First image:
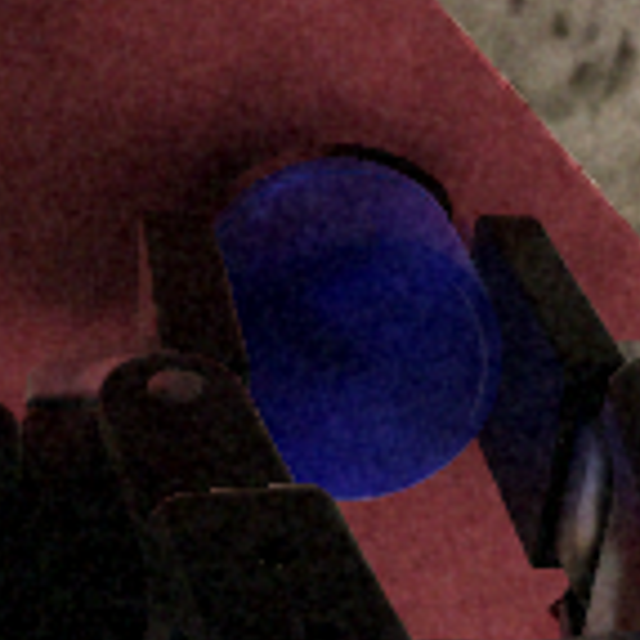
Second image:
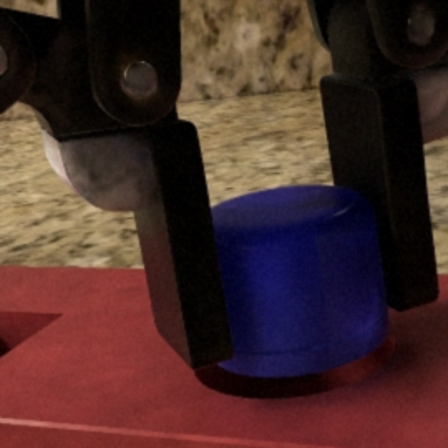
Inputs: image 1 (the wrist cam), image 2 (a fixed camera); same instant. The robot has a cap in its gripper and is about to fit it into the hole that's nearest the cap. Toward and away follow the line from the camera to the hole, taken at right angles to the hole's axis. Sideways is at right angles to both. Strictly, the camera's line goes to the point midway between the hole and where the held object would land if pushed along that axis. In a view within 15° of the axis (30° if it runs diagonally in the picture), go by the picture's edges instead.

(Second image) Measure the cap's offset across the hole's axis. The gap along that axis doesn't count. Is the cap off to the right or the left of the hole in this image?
The right
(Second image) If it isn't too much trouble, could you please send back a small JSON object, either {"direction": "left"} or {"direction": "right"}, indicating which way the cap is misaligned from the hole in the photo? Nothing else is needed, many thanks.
{"direction": "right"}
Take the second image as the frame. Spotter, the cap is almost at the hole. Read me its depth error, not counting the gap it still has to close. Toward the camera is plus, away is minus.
+1.3 mm
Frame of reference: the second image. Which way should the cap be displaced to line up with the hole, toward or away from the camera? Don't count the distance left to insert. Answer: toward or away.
away
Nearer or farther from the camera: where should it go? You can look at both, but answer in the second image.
farther
